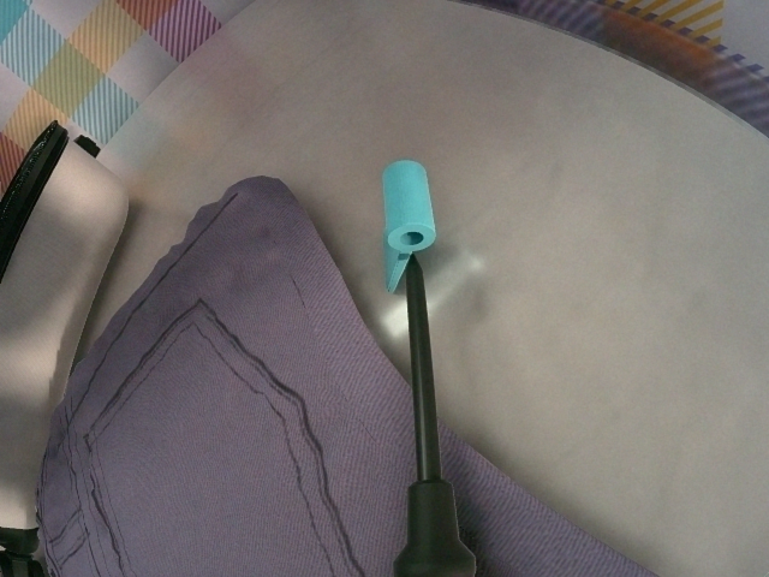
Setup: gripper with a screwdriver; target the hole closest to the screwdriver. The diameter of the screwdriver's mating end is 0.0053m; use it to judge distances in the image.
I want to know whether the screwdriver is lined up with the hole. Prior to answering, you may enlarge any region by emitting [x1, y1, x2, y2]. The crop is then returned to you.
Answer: [360, 220, 490, 350]
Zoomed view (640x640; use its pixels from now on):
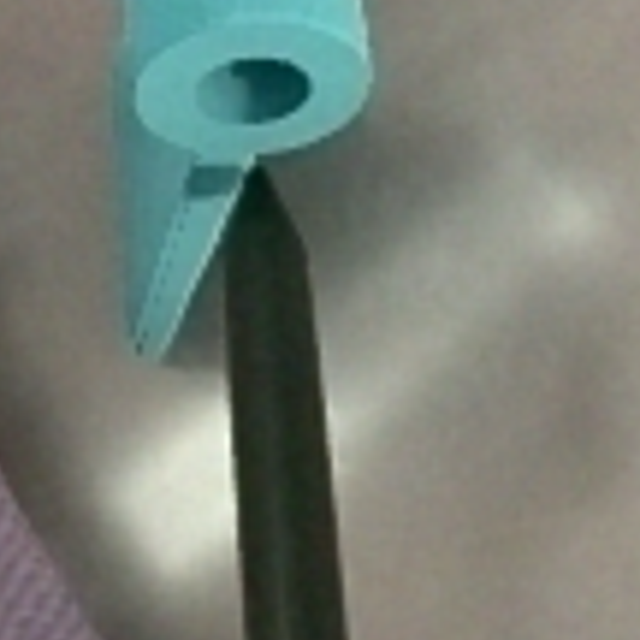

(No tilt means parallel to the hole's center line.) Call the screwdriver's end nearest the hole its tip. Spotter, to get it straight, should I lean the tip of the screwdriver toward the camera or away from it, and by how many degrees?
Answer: Toward the camera, 12°

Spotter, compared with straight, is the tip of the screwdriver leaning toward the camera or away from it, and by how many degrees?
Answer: Away from the camera, 12°

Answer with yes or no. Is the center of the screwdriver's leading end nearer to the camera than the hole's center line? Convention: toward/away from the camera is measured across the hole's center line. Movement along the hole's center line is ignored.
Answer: no

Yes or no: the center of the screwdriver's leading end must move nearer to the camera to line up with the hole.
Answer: yes
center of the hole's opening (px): (252, 92)
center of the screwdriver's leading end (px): (256, 174)
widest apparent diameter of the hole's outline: 119 px
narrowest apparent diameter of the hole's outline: 66 px
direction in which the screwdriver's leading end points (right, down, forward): [-0.02, -0.78, 0.63]
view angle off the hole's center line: 56 degrees
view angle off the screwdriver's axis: 46 degrees
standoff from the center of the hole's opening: 0.3 mm
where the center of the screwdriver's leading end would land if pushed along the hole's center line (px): (256, 170)
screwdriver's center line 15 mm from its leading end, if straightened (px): (279, 397)
